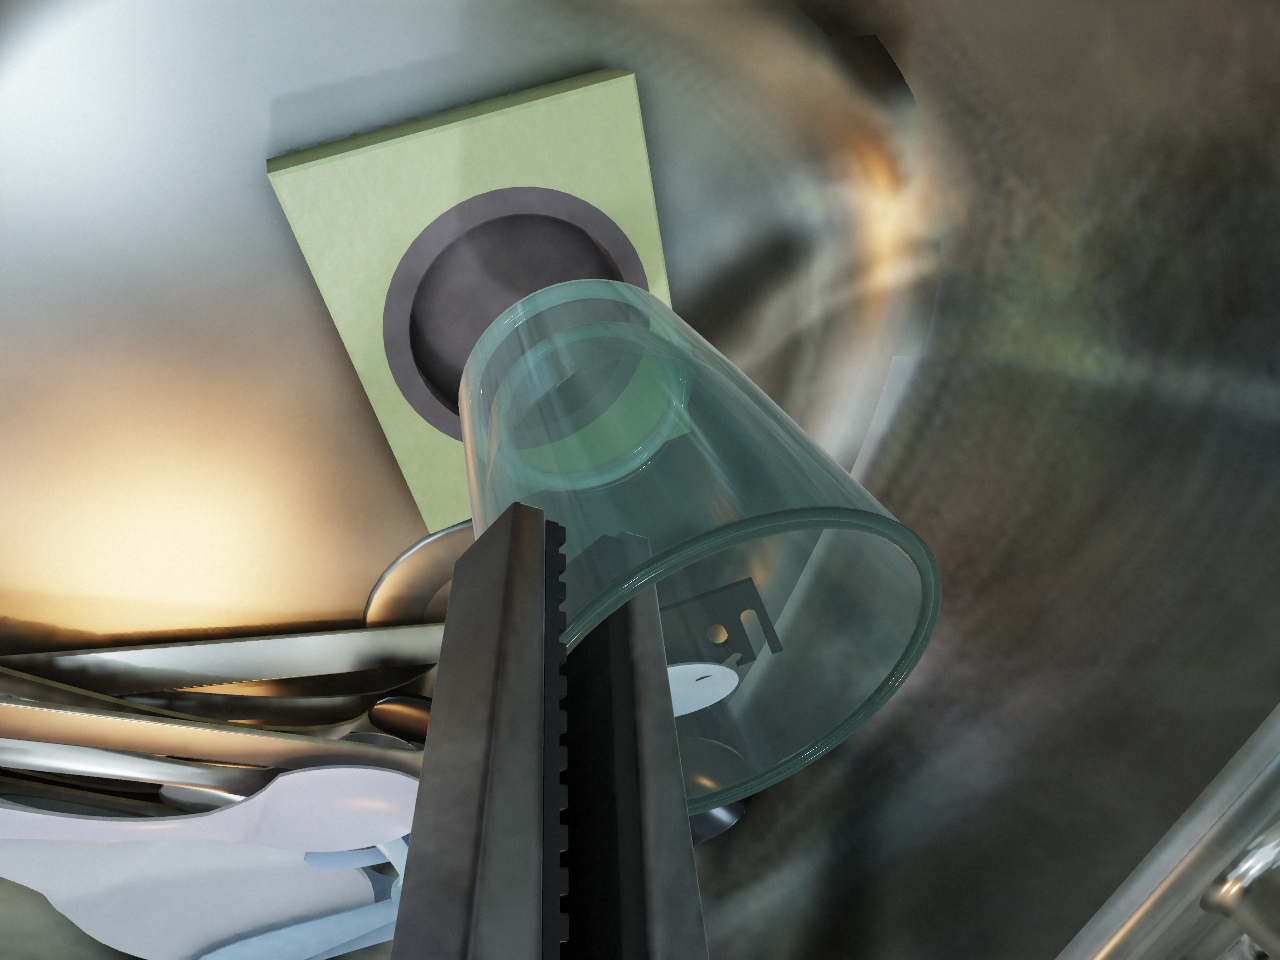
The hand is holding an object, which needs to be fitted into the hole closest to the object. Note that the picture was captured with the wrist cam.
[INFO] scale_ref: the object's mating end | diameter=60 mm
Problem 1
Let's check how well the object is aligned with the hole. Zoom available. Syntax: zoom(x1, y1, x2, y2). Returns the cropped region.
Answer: zoom(160, 70, 850, 760)
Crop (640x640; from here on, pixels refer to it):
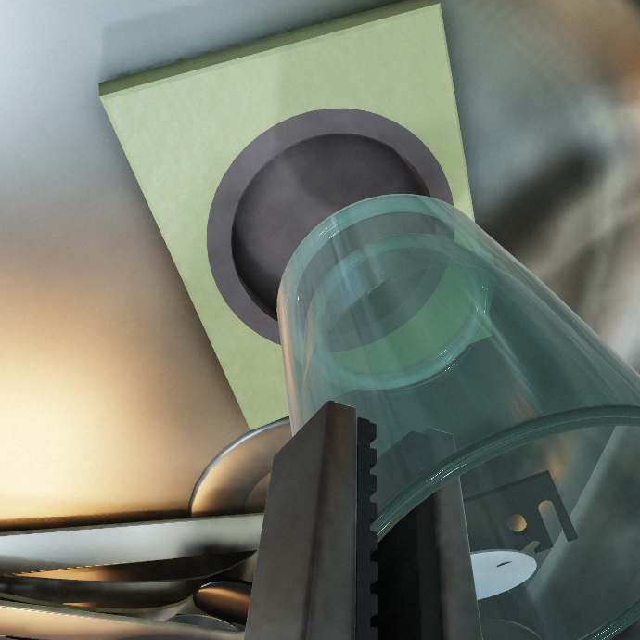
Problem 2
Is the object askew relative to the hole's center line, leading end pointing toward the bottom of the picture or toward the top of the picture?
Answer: up
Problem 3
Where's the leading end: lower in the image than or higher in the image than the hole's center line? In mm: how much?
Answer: 3 mm lower
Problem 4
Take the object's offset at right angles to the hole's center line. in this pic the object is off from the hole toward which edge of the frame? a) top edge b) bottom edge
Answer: b
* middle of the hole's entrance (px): (339, 241)
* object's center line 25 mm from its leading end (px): (417, 350)
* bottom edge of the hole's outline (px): (347, 332)
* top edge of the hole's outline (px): (329, 133)
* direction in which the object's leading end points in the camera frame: [-0.33, -0.61, 0.72]
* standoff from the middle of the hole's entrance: 34 mm
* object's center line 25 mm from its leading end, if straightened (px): (423, 339)
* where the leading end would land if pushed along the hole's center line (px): (350, 248)
